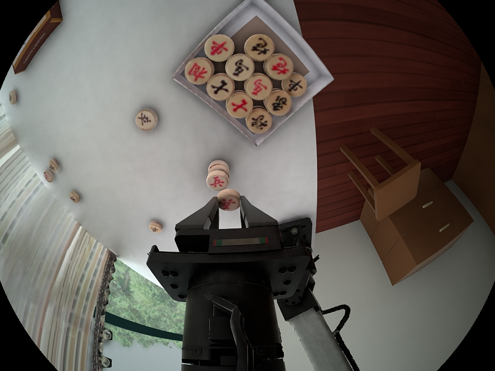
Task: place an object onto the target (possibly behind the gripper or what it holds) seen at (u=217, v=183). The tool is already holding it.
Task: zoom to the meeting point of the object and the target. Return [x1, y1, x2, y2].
[170, 140, 270, 240]
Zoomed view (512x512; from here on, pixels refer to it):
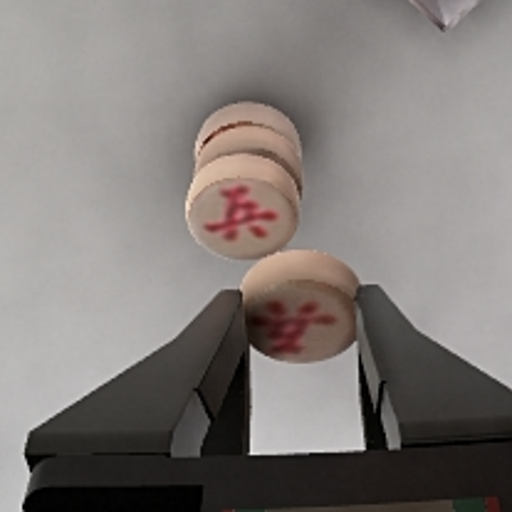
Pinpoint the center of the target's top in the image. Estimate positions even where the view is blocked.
[242, 222]
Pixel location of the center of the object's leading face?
[301, 291]
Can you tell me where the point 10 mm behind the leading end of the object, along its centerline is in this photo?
[301, 325]
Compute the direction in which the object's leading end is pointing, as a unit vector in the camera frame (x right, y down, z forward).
[-0.08, -0.66, 0.75]
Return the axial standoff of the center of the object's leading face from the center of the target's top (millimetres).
22.9
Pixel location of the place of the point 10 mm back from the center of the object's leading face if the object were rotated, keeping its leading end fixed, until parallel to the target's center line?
[301, 325]
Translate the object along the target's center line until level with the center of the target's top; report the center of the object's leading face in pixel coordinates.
[300, 223]
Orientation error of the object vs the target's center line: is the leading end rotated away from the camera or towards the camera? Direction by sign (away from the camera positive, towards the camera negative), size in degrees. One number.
-1
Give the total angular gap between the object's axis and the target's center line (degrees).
1
